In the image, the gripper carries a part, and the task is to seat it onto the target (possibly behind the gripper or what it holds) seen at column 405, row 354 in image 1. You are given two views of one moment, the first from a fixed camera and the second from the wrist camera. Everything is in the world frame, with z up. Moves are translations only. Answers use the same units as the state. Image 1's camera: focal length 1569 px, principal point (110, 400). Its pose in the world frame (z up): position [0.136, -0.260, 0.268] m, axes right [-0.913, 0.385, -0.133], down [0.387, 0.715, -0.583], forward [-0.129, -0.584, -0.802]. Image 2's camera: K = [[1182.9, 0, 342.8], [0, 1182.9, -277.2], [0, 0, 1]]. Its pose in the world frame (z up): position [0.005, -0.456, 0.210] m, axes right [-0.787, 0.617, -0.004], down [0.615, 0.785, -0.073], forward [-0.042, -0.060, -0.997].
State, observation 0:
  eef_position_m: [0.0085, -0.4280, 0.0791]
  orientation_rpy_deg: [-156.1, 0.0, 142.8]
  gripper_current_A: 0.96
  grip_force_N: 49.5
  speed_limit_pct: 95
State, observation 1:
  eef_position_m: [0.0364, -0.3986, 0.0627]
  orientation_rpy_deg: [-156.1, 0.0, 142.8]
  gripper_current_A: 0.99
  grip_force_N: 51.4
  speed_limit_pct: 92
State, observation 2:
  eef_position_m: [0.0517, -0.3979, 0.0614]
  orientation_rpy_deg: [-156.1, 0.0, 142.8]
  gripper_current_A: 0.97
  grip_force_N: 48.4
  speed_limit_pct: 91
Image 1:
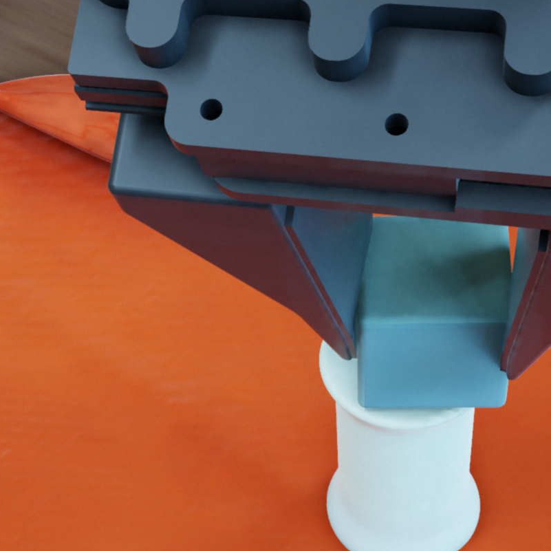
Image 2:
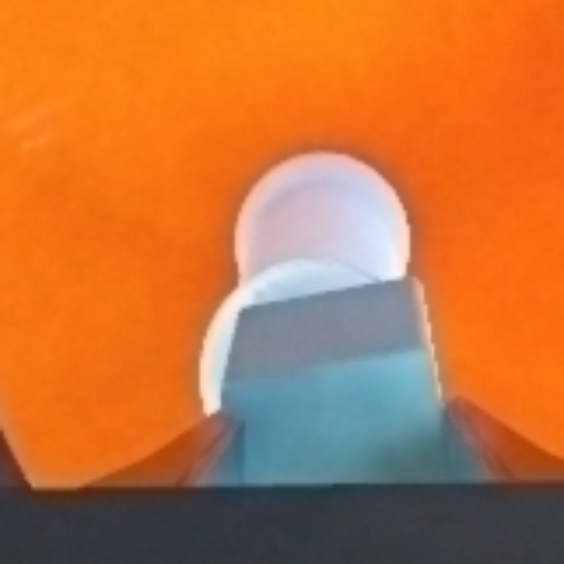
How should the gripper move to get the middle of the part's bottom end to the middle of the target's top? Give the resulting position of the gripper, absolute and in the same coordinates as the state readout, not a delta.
[0.0547, -0.4004, 0.0609]
